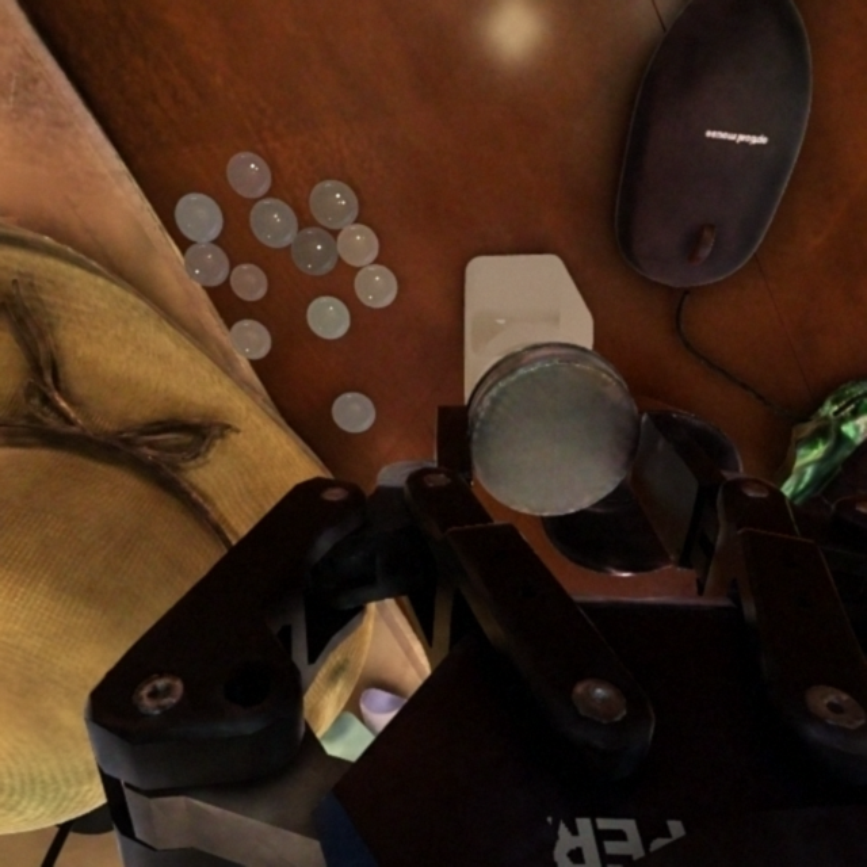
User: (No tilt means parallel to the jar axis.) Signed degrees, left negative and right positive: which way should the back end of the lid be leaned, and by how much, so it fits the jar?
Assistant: -4°
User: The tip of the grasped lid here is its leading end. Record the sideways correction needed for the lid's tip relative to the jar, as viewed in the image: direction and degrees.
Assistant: Right, 4°
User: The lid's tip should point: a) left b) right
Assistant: b
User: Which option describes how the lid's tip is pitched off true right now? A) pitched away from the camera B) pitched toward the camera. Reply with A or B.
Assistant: A
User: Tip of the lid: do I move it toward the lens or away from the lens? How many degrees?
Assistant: Toward the lens, 2°
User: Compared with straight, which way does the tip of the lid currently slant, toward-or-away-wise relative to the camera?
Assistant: Away from the camera
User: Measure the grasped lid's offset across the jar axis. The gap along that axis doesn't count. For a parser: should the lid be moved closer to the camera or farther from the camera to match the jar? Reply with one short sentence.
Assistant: It should be moved farther from the camera.
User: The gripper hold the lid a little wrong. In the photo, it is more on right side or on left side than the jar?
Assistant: Right side
